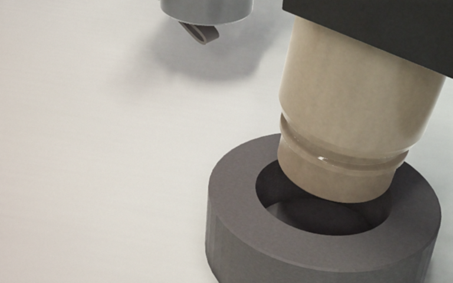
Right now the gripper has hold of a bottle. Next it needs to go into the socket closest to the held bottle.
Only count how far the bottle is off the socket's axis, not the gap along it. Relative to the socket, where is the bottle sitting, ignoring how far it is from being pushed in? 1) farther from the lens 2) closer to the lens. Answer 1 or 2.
1
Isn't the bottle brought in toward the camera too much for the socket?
No
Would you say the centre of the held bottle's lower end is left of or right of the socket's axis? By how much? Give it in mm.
right, 2 mm
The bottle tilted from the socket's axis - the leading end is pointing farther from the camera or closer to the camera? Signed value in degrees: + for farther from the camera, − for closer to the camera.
+4
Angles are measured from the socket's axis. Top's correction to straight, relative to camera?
4° away from the camera.
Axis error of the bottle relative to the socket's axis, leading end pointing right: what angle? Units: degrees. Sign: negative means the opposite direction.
-6
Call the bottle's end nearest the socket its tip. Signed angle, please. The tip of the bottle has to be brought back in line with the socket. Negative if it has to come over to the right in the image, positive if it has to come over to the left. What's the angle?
-6°
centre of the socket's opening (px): x=323, y=191
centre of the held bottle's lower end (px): x=334, y=163
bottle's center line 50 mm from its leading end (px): x=366, y=57
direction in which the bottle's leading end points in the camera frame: [-0.14, 0.79, 0.60]
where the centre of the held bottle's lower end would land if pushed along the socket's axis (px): x=332, y=172
